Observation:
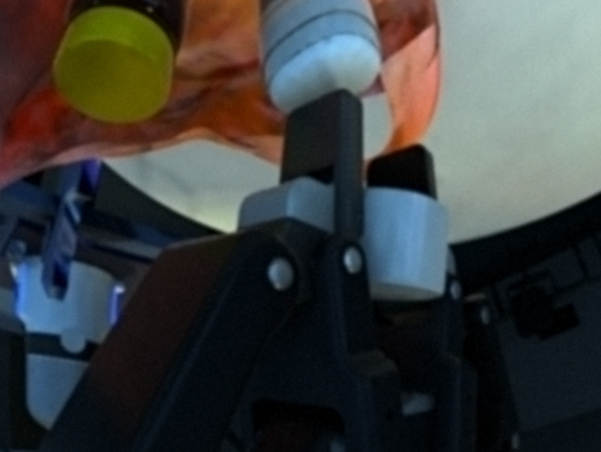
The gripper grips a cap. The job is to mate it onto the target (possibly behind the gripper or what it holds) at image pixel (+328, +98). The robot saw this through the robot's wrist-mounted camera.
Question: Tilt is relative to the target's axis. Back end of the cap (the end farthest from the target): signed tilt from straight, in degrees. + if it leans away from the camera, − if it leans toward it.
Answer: 6°
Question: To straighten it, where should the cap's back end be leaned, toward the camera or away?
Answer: It should be leaned toward the camera.
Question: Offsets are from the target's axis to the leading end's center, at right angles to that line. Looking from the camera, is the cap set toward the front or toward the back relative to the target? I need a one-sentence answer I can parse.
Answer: It is set toward the front.
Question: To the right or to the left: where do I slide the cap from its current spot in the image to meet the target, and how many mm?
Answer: To the left, 4 mm
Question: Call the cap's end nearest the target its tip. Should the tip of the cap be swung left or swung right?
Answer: It should be swung left.
